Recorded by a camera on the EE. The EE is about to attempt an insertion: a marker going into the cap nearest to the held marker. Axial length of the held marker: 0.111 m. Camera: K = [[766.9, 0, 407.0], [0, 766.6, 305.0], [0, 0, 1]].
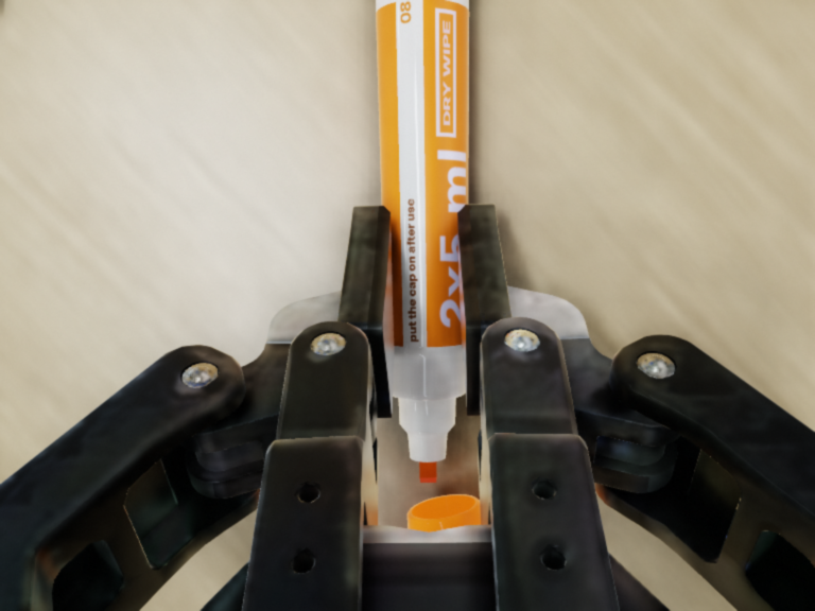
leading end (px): (428, 484)
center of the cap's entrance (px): (443, 506)
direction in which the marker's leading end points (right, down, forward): [0.01, 1.00, 0.07]
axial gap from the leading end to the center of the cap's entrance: 4.0 mm
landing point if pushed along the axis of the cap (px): (431, 503)
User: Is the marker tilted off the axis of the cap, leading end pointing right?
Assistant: no
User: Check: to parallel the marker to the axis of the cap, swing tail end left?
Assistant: yes
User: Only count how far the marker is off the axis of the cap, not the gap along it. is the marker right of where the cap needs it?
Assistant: no
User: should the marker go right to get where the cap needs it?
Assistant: yes
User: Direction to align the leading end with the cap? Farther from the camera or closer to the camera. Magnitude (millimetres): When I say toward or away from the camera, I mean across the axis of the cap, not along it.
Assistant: closer, 3.3 mm
